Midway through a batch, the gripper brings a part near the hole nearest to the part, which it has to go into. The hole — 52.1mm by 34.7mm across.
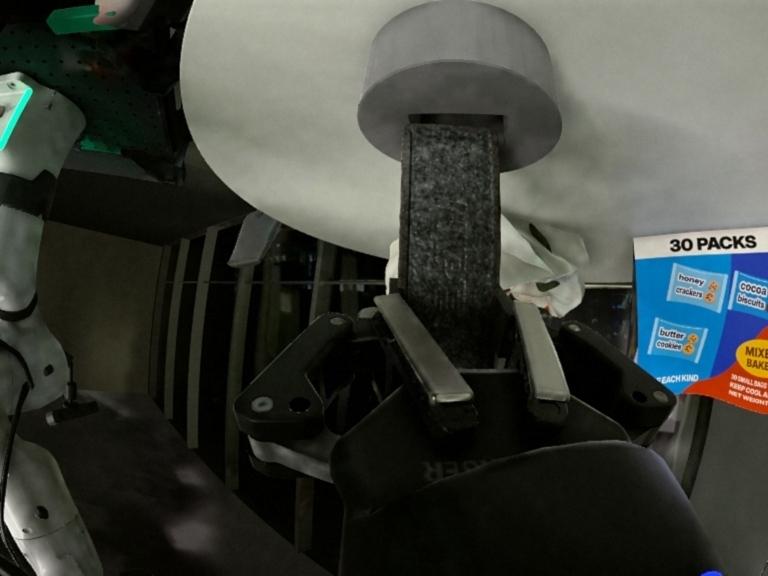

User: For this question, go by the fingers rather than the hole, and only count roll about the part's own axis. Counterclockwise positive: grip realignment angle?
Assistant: -5°
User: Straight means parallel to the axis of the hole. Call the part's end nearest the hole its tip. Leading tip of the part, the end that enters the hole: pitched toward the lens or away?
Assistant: Toward the lens
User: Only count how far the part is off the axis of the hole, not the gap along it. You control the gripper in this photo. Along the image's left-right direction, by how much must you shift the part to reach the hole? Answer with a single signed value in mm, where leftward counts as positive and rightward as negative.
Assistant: -6.2 mm
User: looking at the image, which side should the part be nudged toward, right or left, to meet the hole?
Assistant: right
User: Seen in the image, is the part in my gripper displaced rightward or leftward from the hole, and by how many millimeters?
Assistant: Leftward, 6.2 mm
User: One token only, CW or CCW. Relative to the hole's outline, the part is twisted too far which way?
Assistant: CW
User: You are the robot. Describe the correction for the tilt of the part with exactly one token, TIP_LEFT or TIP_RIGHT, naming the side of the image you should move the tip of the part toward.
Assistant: TIP_RIGHT
